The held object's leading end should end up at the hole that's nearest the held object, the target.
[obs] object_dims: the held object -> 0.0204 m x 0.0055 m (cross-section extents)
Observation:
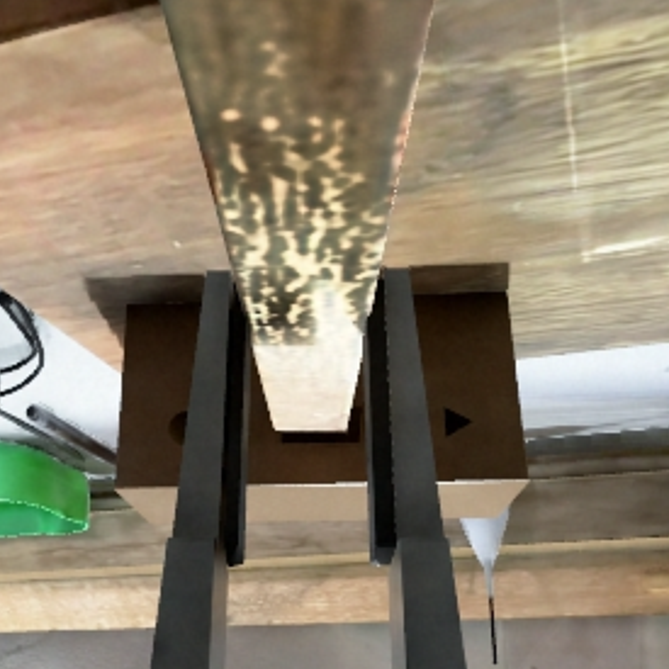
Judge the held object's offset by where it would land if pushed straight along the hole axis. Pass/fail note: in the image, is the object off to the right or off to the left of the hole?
Off to the left
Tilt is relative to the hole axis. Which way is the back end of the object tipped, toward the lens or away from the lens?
Toward the lens
